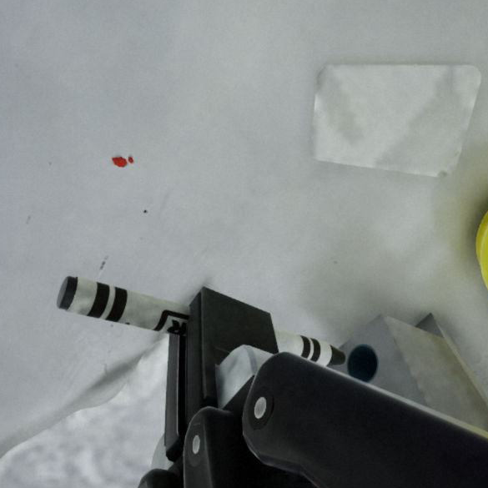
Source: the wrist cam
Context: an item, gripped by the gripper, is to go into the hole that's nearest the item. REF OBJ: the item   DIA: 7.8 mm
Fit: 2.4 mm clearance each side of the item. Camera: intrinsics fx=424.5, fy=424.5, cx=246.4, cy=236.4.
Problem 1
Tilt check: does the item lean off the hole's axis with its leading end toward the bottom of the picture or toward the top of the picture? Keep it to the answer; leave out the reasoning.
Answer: up
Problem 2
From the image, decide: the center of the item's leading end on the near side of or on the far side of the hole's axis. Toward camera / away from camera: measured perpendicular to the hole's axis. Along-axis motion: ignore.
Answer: near side
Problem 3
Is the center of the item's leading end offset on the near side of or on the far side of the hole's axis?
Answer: near side
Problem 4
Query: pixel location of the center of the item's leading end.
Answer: [341, 358]
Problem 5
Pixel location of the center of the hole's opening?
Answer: [362, 364]
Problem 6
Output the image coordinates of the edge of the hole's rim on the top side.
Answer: [365, 346]
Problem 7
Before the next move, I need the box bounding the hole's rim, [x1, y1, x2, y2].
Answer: [348, 346, 376, 382]
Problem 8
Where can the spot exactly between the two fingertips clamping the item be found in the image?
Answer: [219, 322]
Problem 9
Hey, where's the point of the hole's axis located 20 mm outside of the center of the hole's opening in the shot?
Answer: [321, 352]
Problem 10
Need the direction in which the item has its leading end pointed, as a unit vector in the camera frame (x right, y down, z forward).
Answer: [0.80, 0.31, 0.51]
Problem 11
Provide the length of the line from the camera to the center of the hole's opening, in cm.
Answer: 15.9 cm
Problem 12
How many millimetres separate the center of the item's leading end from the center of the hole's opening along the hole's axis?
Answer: 14.0 mm
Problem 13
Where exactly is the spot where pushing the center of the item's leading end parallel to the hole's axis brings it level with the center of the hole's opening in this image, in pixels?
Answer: [369, 366]
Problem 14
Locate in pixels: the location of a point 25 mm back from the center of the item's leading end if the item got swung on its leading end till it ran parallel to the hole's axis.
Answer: [283, 341]
